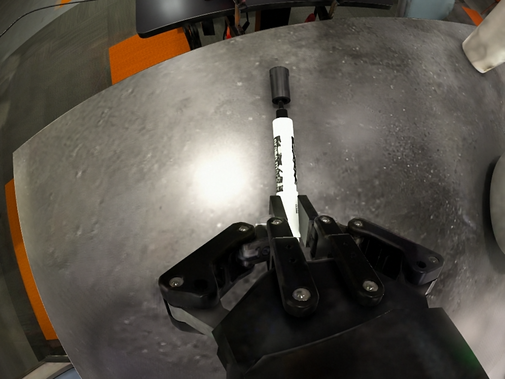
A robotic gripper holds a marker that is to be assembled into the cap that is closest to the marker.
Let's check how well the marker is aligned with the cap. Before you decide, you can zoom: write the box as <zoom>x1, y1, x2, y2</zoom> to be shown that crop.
<zoom>210, 60, 310, 160</zoom>
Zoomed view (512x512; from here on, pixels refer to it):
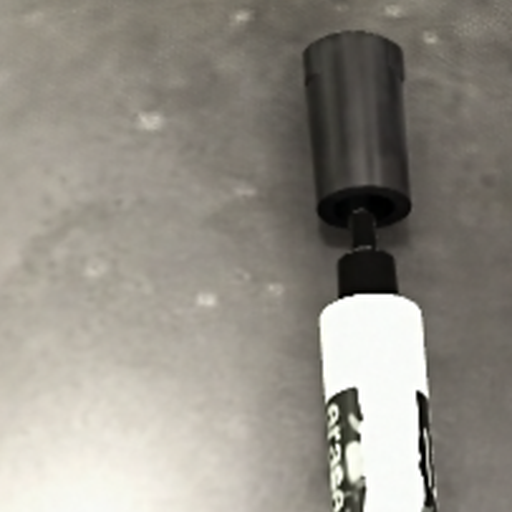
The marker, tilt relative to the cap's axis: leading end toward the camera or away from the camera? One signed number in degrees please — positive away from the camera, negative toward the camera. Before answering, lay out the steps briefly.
If it were straight, the marker would be seen about 62° from end-on
It's seen about 57° from end-on
Its back end leans 62 - 57 = 5° toward the camera, so its leading end points away from the camera
Answer: 5
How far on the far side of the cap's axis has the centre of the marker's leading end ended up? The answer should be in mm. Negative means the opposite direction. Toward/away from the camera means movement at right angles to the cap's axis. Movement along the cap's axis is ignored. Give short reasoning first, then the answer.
Leading end at (361, 207), cap at (364, 208)
Gap along the axis ≈ 2.5 mm
Pushed straight in, it lands at (360, 194)
Its miss has a component of 14.5 px toward the camera
Scale that way ≈ 2.8 px/mm
Offset = 14.5 / 2.8 = 5.2 mm
Answer: -5.2
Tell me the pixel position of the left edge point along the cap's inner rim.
(332, 210)
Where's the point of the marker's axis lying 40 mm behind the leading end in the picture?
(378, 429)
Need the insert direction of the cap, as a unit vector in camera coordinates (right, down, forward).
[-0.02, -0.99, 0.12]
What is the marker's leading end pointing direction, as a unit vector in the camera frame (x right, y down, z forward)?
[-0.02, -0.98, 0.21]
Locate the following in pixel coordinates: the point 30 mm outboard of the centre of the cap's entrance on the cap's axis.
(375, 372)
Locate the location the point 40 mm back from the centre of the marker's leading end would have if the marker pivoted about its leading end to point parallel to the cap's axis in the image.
(376, 437)
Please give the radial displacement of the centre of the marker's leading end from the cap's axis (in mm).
5.2 mm
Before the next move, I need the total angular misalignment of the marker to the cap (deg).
5°
